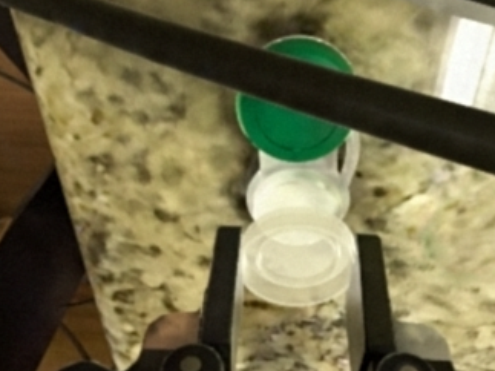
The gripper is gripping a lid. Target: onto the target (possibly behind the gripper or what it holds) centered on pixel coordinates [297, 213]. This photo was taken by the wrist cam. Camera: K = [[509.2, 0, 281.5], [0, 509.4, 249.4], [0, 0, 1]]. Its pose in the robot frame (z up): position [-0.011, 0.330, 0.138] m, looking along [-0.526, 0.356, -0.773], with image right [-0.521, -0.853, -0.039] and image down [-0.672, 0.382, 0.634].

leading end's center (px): [297, 249]
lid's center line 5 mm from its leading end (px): [297, 263]
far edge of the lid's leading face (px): [296, 286]
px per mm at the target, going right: 3.3
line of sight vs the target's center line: 35.3 degrees
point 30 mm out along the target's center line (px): [295, 280]
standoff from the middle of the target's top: 19.3 mm
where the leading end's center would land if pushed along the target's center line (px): [298, 209]
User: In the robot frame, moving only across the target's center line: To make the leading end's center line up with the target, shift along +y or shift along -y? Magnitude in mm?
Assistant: 1.2 mm +y
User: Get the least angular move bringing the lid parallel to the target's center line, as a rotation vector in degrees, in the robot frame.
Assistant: [3, 5, 0]
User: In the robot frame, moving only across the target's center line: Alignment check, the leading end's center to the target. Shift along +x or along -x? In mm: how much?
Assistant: 1.2 mm -x
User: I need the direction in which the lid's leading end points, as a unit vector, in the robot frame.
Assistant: [0.09, -0.06, -0.99]
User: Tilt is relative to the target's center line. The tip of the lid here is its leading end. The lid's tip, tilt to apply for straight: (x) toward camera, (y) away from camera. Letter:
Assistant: y
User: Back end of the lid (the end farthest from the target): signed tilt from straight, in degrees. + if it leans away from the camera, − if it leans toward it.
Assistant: 6.4°
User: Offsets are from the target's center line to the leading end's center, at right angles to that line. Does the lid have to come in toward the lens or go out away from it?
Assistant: out
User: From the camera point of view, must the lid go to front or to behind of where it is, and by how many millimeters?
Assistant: To behind, 1.7 mm
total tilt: 6.4 degrees
